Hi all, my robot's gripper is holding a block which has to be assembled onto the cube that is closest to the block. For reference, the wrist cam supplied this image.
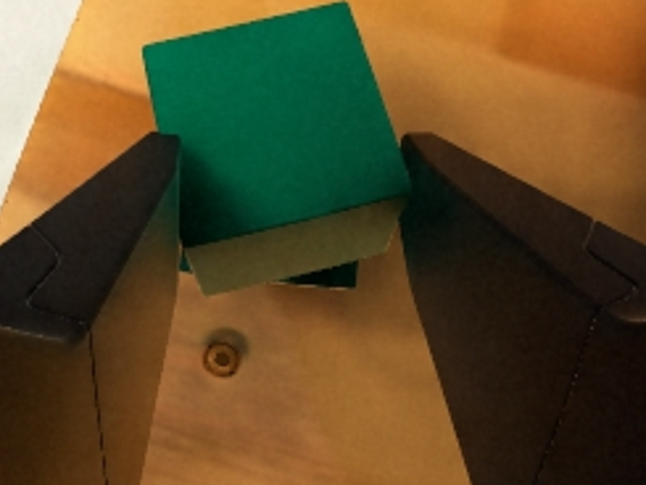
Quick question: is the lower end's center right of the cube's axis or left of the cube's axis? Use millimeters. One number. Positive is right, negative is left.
-0.5
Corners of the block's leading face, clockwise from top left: (165, 130), (335, 91), (387, 252), (202, 298)
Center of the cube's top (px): (276, 194)

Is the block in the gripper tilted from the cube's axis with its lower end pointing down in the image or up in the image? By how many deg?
Down, 12.8°

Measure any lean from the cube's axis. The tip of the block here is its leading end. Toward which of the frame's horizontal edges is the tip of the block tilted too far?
Toward the bottom edge
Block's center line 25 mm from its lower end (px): (271, 128)

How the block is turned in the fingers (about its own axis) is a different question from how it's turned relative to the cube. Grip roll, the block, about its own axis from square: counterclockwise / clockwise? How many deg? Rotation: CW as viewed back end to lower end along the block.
Counterclockwise, 12.9°
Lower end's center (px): (272, 191)

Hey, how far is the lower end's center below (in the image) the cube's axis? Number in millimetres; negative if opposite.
0.1
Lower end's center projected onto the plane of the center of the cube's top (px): (273, 195)
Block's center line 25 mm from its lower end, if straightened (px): (272, 168)

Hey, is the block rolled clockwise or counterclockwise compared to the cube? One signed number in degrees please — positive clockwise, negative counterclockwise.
-20.2

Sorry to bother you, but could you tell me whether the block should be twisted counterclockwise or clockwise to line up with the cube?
Clockwise
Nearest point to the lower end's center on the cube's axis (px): (276, 190)
